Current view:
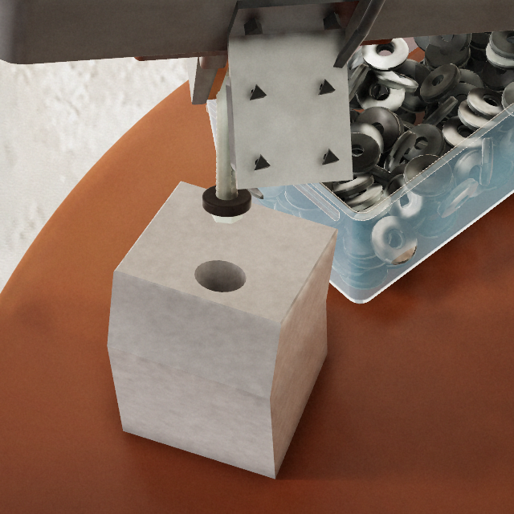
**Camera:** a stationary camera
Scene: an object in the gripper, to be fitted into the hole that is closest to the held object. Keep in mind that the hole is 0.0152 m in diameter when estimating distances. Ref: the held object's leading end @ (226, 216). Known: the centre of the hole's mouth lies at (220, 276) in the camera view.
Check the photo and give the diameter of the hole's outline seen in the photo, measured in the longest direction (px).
52 px
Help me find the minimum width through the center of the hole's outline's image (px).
32 px
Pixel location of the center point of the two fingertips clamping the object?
(221, 75)
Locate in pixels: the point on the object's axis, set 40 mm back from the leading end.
(227, 88)
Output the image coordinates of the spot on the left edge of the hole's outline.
(194, 272)
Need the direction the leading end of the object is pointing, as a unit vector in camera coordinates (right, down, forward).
[-0.01, 0.86, 0.51]
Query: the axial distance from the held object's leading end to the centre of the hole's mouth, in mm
27.4 mm
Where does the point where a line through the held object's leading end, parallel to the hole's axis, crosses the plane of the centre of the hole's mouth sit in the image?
(217, 292)
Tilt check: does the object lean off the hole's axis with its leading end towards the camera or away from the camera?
towards
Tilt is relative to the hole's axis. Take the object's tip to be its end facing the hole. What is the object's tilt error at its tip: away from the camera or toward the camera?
The tip is off by 5.9° toward the camera.
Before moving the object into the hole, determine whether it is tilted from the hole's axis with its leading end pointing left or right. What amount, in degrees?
right, 6.0°
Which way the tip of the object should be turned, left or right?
It should be turned to the left.
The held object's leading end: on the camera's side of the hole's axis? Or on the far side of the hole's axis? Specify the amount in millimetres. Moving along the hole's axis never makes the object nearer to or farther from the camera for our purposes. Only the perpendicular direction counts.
camera's side, 8.2 mm
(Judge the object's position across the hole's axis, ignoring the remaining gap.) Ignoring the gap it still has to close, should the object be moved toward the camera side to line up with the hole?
No
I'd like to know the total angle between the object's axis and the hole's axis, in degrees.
8.4°
